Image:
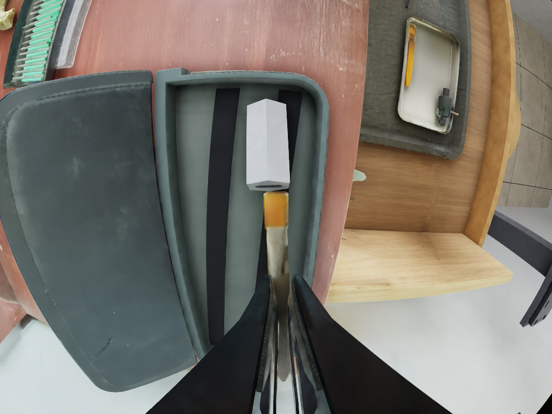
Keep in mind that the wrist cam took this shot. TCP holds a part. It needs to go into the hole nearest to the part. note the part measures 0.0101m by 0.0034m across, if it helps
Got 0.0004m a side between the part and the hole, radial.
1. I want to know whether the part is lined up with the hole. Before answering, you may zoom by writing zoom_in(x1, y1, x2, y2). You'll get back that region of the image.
zoom_in(230, 180, 350, 300)
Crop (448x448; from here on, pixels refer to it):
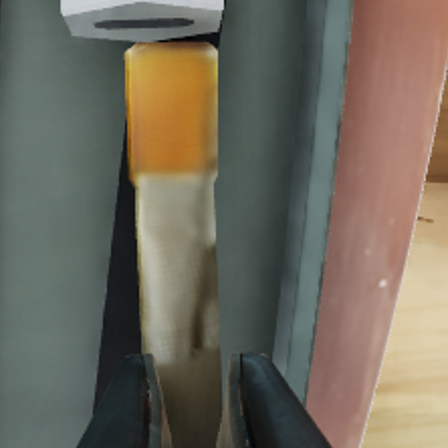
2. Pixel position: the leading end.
(171, 43)
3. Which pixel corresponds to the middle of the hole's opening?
(144, 23)
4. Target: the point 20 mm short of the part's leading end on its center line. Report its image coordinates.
(178, 226)
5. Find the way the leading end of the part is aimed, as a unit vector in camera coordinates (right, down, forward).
[-0.04, -1.00, 0.05]
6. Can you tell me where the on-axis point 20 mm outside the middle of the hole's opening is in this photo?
(149, 207)
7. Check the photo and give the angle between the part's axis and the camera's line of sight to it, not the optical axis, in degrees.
84
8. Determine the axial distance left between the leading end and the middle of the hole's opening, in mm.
2
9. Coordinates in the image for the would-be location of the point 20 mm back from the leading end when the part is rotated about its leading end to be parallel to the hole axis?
(177, 227)
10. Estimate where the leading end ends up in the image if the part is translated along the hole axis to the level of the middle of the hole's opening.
(170, 24)
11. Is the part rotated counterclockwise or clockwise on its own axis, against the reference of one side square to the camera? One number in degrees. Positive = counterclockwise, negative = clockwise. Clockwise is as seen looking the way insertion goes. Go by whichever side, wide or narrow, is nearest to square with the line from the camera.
-16
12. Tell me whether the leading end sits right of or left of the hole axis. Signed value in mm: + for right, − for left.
3
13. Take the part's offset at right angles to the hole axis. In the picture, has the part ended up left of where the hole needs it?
No
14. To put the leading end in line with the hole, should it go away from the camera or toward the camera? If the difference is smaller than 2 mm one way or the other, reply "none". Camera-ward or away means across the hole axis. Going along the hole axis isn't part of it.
none
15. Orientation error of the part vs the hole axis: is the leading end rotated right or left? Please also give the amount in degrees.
0°
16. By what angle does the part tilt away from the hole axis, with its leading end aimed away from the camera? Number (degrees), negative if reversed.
-6
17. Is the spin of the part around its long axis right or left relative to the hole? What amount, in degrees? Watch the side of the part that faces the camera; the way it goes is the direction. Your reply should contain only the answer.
15° right
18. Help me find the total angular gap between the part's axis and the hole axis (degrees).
6
